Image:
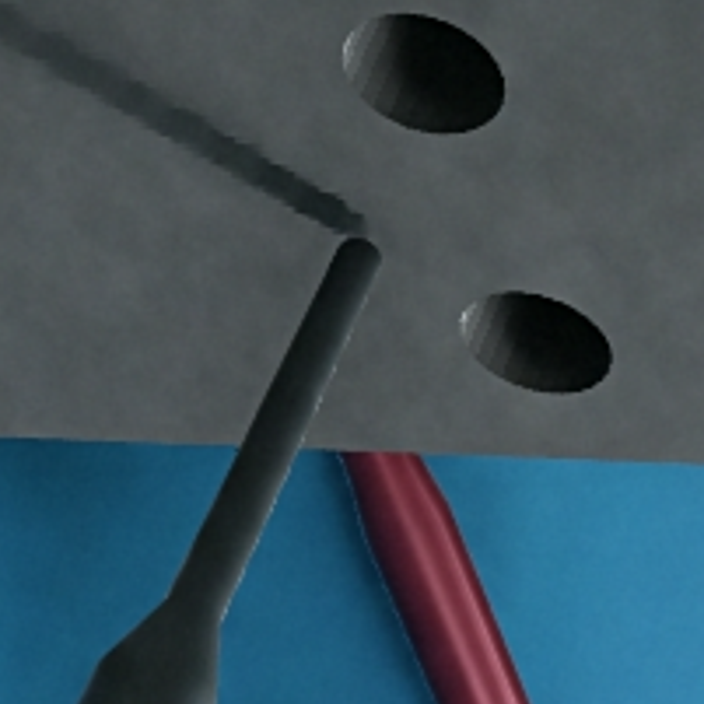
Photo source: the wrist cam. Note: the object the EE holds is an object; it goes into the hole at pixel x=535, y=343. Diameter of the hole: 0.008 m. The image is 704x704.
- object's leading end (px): (359, 257)
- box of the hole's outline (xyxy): [461, 292, 611, 393]
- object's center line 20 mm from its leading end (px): (241, 508)
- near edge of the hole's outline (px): (556, 300)
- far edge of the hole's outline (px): (515, 385)
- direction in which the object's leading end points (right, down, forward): [0.39, -0.72, 0.58]
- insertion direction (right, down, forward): [0.40, -0.84, 0.37]
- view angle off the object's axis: 39 degrees
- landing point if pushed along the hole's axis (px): (370, 231)
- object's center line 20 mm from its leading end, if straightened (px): (221, 570)

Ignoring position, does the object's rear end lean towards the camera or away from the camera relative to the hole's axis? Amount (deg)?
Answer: 14 degrees towards

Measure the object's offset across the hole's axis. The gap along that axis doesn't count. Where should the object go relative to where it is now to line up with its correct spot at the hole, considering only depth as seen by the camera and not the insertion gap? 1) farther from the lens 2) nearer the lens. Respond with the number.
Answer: 1

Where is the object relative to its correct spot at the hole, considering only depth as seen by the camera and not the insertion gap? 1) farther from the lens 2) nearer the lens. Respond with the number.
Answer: 2
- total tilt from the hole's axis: 14 degrees
